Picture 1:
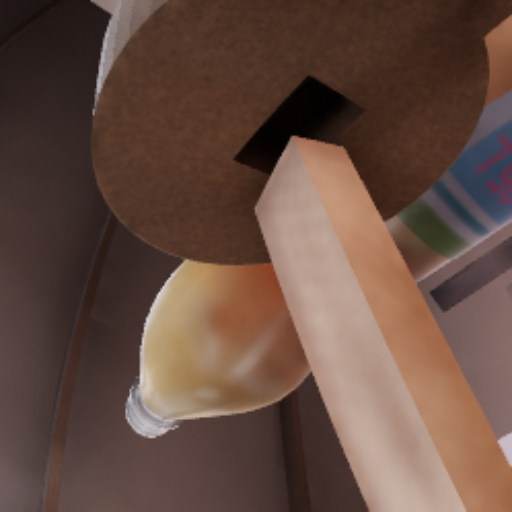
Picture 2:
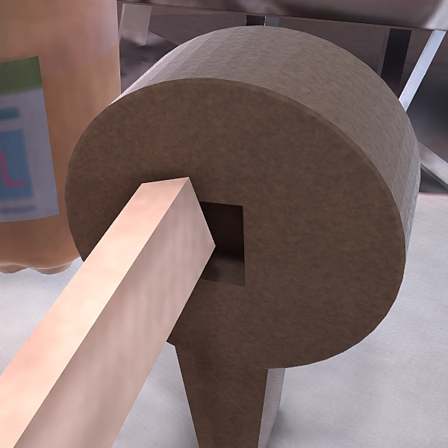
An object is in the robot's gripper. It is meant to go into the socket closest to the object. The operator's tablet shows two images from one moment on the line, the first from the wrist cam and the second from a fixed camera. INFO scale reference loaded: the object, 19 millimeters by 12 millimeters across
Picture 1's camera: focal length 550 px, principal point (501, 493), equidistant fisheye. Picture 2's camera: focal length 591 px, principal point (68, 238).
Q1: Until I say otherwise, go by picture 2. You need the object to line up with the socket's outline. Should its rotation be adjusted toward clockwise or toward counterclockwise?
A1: It should be adjusted toward clockwise.

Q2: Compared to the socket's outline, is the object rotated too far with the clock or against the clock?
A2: against

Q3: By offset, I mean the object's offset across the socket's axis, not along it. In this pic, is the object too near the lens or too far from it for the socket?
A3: Too near

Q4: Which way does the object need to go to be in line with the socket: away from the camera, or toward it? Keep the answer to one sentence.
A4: It needs to go away from the camera.

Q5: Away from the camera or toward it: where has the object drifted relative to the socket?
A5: Toward it

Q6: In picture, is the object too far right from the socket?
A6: No

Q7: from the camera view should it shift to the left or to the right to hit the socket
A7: to the right

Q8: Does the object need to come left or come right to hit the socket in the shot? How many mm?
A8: Right, 10 mm

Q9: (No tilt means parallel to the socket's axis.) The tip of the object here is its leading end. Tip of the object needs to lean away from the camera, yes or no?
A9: Yes

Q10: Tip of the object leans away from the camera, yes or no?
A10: No

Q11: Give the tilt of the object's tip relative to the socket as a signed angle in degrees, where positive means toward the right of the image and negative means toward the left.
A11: -2°
